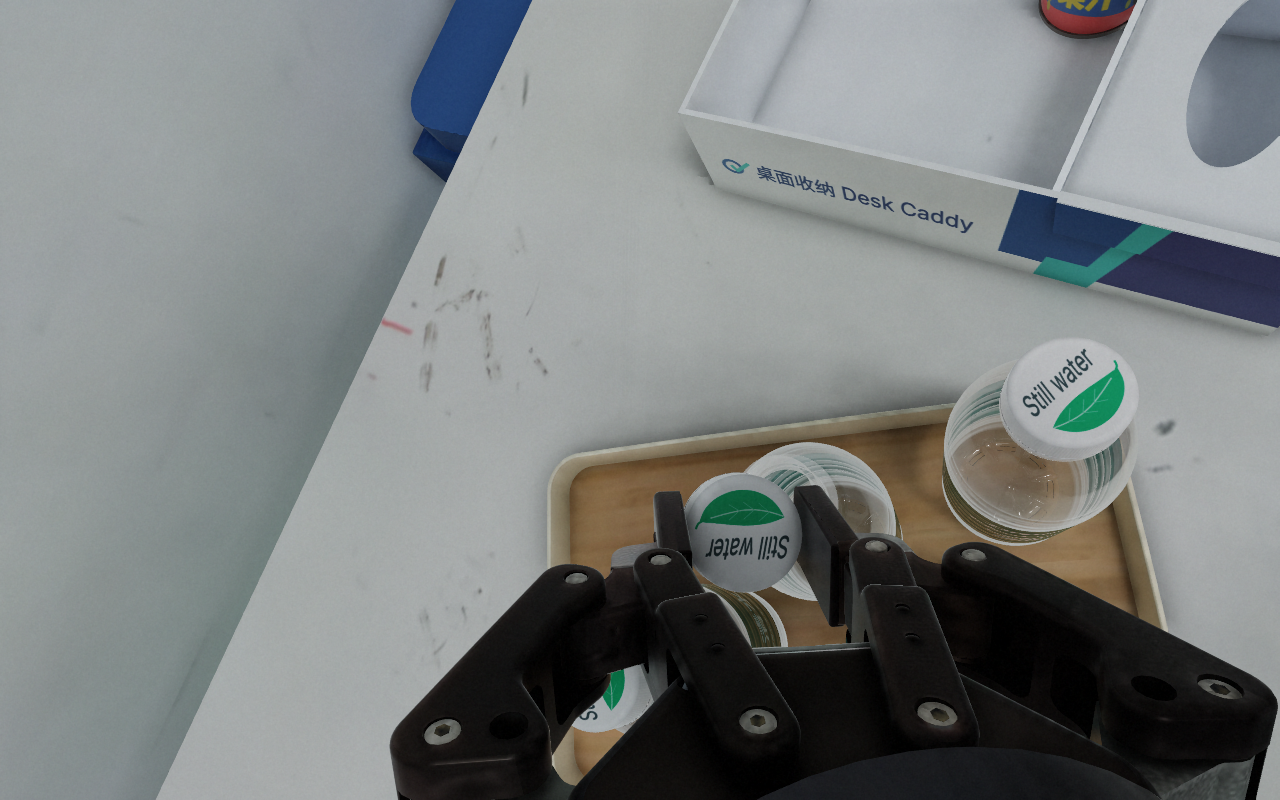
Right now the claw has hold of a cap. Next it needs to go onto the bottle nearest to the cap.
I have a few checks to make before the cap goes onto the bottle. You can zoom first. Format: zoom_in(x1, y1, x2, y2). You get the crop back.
zoom_in(680, 410, 920, 650)
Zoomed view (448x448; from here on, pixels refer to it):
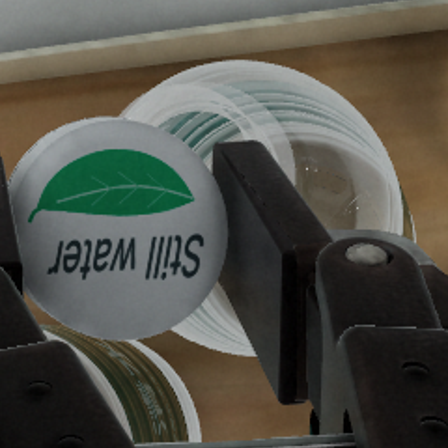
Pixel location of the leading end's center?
(105, 223)
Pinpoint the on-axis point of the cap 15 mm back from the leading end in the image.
(119, 229)
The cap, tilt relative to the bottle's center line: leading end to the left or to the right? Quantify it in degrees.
Left, 21°
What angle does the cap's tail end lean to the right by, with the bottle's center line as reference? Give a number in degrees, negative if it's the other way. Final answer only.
21
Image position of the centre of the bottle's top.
(179, 161)
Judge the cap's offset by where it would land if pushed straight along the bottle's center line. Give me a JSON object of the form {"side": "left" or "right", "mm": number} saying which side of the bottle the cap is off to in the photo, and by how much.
{"side": "left", "mm": 9.9}
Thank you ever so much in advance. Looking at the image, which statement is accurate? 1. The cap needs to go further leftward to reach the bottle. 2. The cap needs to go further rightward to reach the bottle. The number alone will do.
2
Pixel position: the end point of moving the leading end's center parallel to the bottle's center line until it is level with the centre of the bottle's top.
(121, 229)
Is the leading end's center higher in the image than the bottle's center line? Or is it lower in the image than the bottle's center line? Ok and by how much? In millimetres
Lower, 10.5 mm
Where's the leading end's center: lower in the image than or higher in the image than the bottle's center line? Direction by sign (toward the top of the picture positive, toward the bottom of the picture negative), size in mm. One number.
-10.5
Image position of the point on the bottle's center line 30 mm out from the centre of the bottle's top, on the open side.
(139, 134)
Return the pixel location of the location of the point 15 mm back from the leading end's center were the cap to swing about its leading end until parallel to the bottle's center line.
(80, 214)
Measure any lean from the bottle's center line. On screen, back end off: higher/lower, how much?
Lower, 8°
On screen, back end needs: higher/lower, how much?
Higher, 8°
